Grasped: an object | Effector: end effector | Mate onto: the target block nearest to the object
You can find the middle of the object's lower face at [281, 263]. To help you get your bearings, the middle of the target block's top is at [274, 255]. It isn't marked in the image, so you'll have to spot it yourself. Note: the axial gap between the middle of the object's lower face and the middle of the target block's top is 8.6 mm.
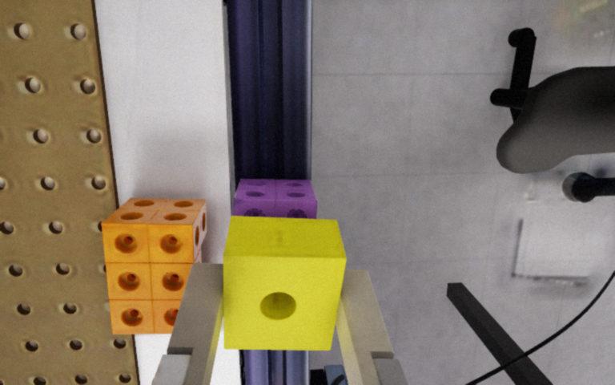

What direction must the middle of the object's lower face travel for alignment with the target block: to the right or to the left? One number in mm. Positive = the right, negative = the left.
-3.1

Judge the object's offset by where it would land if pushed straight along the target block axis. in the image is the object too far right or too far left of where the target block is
too far right

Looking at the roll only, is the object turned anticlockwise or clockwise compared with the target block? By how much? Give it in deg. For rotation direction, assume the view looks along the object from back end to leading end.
2.1 deg clockwise

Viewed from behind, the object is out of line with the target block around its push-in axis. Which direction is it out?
Clockwise

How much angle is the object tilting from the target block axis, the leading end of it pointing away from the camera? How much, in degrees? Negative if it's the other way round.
-11.1

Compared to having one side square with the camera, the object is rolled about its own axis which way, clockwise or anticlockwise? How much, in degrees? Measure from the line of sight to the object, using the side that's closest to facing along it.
4.1 deg clockwise
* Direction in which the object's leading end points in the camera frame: [-0.07, -0.46, 0.88]
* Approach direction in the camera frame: [-0.08, -0.28, 0.96]
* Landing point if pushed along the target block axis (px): [281, 255]
